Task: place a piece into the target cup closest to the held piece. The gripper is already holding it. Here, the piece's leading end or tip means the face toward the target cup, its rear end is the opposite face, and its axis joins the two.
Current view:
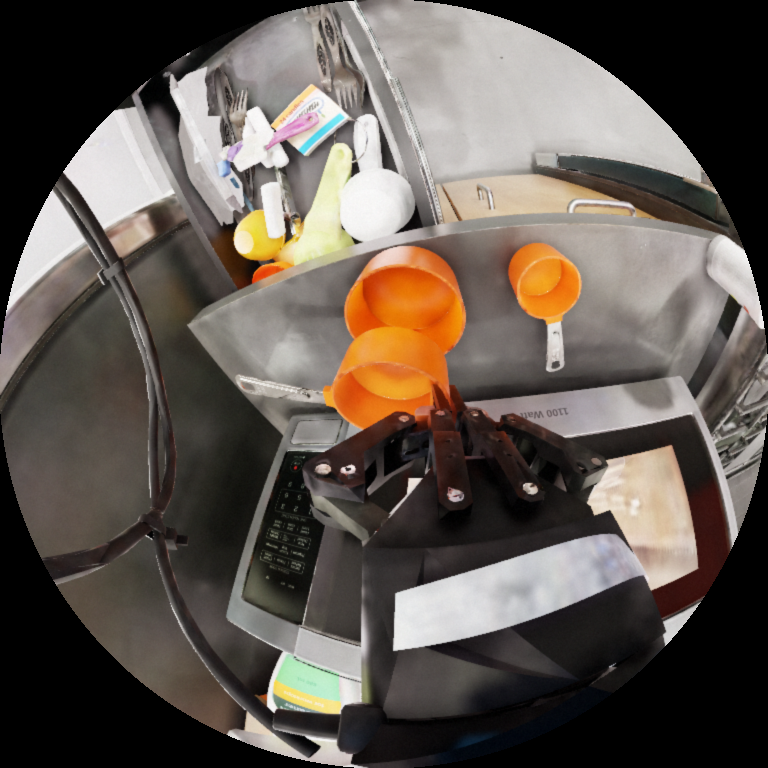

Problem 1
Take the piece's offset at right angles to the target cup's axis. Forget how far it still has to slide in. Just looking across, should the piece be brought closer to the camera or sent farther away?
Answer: closer

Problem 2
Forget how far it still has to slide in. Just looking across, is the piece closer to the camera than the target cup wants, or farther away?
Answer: farther away
